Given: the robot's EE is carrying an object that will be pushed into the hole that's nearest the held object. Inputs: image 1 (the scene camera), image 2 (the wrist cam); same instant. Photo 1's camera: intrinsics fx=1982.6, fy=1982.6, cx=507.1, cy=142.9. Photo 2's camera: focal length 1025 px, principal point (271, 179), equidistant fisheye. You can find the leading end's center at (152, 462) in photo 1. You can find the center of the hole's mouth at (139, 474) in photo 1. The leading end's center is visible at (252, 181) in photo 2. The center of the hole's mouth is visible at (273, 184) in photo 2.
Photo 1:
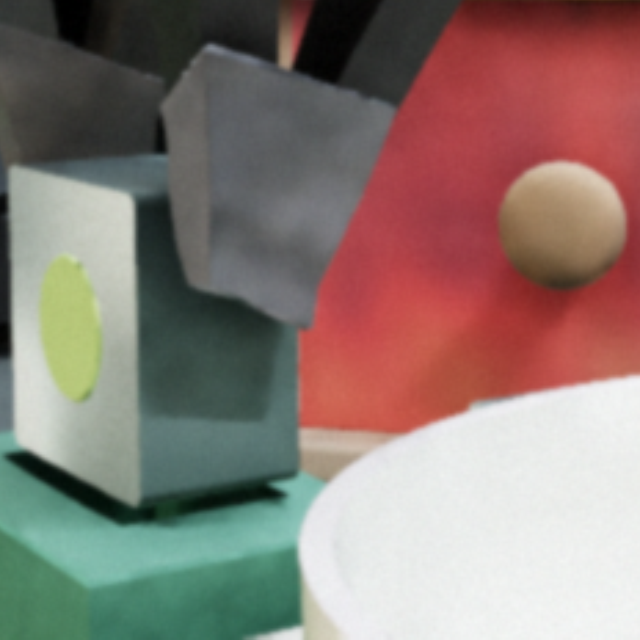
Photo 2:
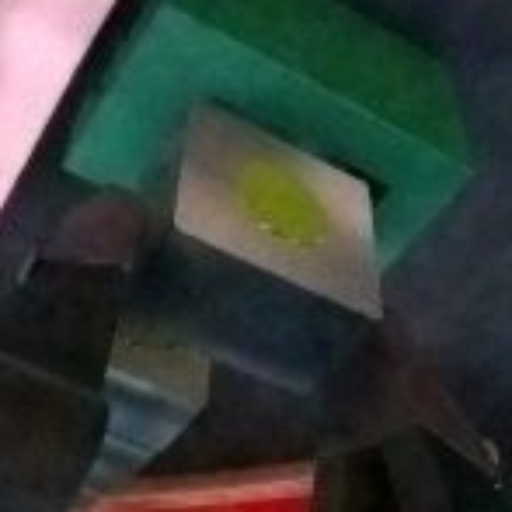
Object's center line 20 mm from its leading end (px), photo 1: (149, 307)
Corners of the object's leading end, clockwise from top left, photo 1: (15, 443), (163, 420), (299, 481), (140, 511)
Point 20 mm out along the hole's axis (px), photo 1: (137, 322)
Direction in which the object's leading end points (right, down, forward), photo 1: [0.00, 0.99, 0.11]
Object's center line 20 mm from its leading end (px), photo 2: (249, 250)
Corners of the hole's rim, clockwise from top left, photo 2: (215, 93), (392, 186), (324, 265), (154, 182)
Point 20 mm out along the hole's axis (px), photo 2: (271, 252)
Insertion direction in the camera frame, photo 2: [0.01, -0.59, 0.81]
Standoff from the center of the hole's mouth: 2.7 mm
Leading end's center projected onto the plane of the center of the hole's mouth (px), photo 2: (253, 172)
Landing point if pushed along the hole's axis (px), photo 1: (152, 483)
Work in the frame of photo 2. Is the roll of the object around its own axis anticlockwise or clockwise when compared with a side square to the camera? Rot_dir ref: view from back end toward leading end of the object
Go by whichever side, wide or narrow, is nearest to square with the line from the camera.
Clockwise
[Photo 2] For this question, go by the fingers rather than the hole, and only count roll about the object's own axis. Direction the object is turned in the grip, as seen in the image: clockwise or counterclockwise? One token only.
counterclockwise
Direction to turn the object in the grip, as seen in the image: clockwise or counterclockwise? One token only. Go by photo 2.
clockwise
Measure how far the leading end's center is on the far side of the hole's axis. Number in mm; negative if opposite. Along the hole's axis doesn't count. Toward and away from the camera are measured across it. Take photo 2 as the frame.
-2.6
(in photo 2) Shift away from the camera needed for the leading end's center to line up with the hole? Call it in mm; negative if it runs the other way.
2.6
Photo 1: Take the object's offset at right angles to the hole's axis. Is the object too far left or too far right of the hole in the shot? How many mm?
Right, 1.7 mm
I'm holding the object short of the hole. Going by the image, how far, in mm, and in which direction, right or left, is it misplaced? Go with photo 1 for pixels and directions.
1.7 mm, right
